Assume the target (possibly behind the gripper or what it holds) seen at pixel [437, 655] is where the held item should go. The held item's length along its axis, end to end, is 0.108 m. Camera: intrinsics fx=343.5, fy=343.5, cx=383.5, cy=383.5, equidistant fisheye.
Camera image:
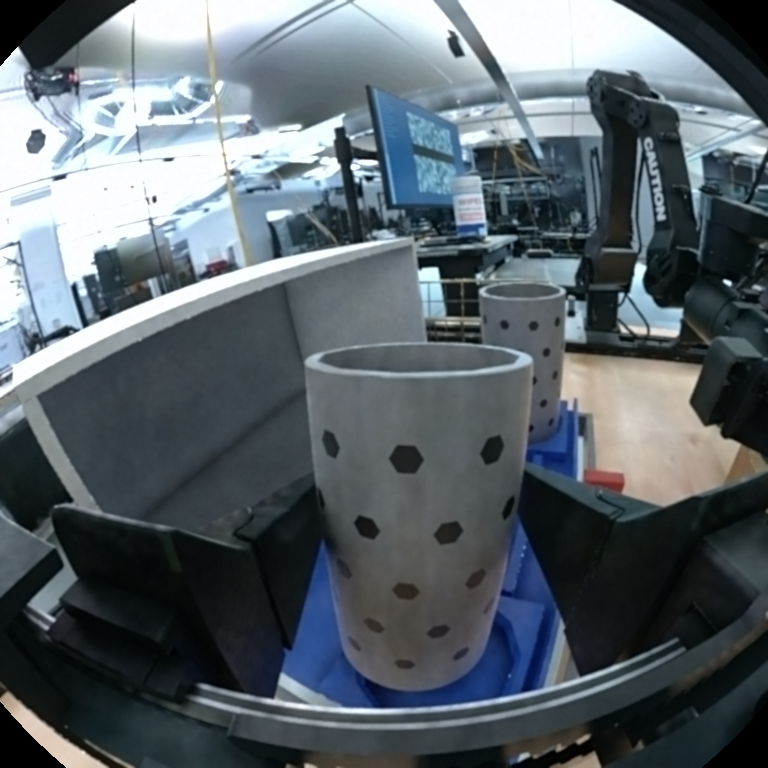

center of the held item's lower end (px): [414, 630]
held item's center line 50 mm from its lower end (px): [417, 539]
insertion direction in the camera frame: [0.15, 0.89, 0.43]
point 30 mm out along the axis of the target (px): [433, 629]
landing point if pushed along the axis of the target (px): [416, 638]

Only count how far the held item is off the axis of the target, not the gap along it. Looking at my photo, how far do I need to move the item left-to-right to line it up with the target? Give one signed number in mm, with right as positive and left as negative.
+7.1 mm

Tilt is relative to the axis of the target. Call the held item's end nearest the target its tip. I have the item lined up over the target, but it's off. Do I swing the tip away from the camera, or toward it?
Away from the camera.

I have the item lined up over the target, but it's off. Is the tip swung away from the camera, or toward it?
Toward the camera.

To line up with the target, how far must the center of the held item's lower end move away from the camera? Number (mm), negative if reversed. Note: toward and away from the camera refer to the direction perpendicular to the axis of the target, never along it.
-10.1

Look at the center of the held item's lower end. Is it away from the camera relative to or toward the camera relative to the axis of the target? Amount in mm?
away, 10.1 mm
